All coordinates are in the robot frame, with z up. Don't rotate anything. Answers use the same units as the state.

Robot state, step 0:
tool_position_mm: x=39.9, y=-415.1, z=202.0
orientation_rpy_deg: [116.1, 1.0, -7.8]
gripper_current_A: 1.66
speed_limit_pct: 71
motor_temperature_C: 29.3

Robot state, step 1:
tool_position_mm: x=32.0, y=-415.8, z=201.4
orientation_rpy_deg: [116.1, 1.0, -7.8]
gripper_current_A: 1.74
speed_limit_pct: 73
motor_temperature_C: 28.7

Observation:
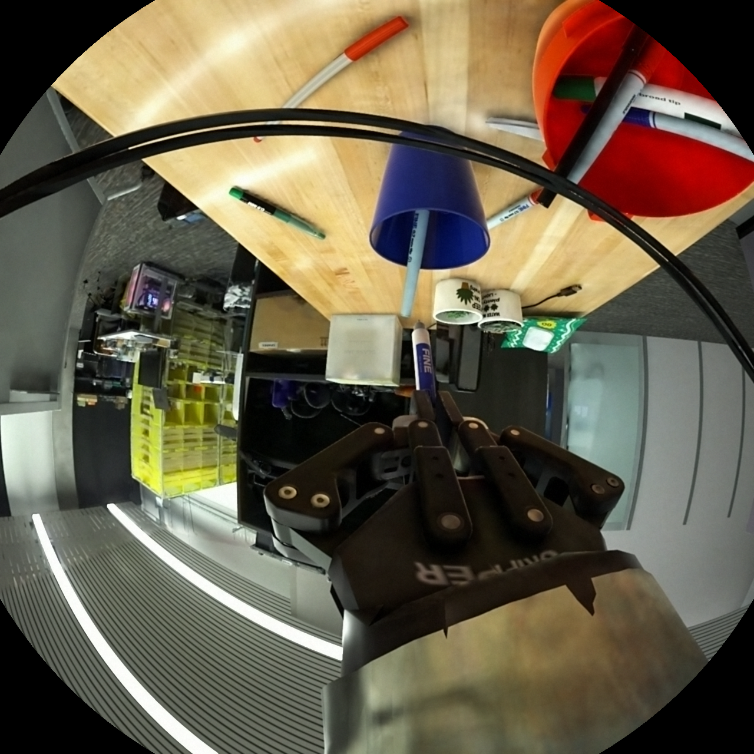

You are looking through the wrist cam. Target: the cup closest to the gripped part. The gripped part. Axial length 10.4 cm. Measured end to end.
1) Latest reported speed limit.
73%
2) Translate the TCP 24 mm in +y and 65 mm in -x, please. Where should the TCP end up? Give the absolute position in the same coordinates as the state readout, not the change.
x=-33.0, y=-391.8, z=201.4
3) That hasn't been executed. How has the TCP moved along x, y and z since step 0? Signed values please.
x=-7.9, y=-0.7, z=-0.6
